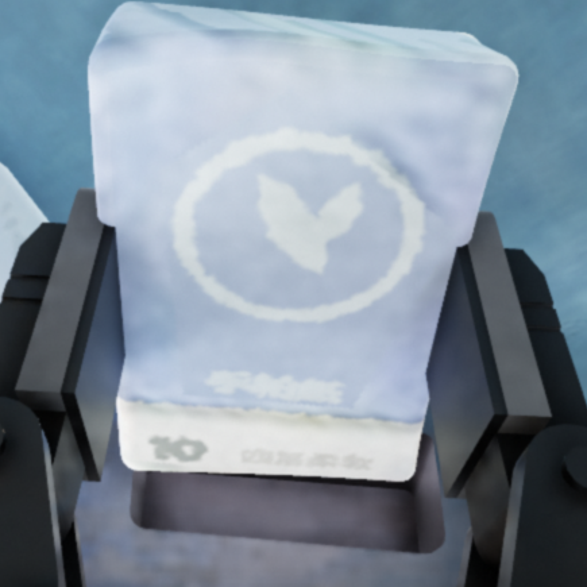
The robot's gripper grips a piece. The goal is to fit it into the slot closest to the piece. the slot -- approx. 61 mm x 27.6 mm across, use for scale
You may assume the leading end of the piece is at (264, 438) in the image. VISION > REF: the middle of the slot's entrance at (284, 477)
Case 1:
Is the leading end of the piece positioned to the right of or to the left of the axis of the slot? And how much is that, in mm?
5 mm left
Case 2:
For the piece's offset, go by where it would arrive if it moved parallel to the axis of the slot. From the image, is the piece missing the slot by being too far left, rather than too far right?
Yes
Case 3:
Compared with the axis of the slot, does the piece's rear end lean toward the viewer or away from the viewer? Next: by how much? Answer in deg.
6.4 degrees away
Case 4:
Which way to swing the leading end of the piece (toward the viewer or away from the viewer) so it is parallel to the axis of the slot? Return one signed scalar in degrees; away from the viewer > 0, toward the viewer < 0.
6.4
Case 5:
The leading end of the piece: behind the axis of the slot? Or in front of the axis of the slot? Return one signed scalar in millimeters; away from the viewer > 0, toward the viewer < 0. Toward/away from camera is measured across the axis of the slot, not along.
4
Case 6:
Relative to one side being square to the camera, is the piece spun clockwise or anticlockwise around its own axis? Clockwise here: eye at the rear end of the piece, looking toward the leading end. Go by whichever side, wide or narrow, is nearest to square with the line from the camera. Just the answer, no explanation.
anticlockwise
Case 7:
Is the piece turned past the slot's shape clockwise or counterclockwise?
counterclockwise
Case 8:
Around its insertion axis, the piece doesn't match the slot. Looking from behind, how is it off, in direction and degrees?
Counter-clockwise by 2.1°
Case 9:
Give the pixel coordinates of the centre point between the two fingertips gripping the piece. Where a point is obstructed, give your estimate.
(282, 262)
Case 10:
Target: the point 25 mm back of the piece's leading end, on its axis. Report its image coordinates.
(273, 335)
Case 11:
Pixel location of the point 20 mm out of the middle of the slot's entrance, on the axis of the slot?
(292, 411)
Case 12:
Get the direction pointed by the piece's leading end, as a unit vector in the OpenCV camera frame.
[-0.06, 0.82, 0.57]
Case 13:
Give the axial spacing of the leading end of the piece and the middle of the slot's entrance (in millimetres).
7
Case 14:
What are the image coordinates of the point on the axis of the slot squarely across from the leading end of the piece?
(287, 456)
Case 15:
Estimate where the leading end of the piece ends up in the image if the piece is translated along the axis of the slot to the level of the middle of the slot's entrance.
(263, 459)
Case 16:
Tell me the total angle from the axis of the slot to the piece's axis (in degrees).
6.4
